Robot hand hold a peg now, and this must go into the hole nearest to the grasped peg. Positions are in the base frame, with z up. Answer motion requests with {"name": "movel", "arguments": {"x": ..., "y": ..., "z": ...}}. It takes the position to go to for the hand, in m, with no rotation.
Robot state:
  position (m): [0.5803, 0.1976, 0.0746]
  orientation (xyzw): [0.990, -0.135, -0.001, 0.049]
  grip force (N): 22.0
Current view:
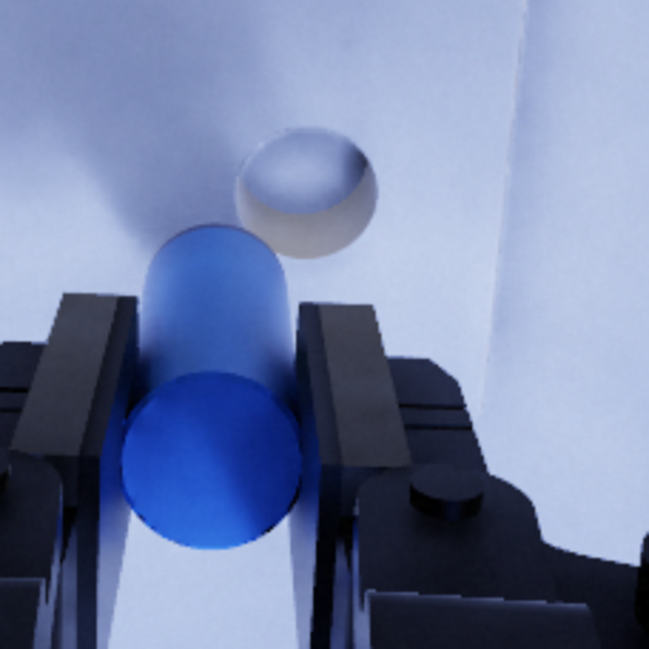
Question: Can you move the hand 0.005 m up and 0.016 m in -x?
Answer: {"name": "movel", "arguments": {"x": 0.5643, "y": 0.1976, "z": 0.0796}}
